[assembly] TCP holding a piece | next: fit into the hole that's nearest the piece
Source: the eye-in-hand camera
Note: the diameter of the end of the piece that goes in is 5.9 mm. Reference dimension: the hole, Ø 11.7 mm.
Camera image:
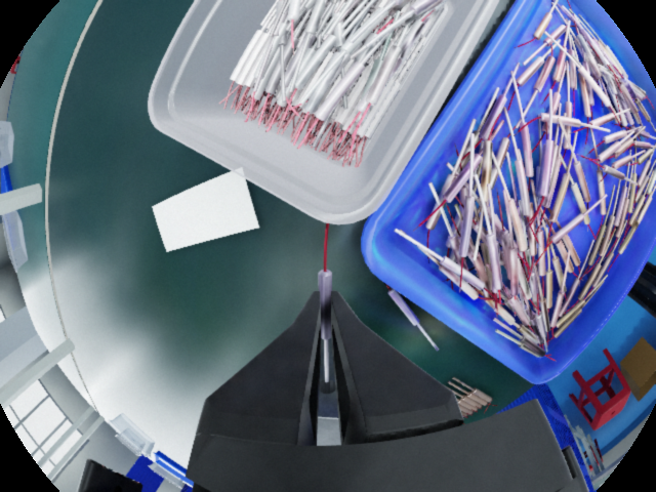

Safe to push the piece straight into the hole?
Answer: Yes. It's lined up and straight, so slide it straight in.

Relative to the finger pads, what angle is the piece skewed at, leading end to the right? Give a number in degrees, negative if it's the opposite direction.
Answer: +0.3

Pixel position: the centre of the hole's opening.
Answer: (327,386)

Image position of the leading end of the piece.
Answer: (326,381)

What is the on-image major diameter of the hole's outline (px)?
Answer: 20

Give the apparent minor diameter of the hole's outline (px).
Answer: 14

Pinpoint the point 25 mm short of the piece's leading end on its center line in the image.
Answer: (326,352)

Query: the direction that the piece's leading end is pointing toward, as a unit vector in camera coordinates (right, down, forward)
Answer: [0.01, 0.94, 0.35]

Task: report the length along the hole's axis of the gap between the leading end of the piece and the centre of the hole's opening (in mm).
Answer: 7

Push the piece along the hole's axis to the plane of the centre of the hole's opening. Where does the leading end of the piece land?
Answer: (326,388)

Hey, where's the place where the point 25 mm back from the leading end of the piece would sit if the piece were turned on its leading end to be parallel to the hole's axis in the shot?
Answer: (326,351)

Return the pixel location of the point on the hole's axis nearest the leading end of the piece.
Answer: (326,379)
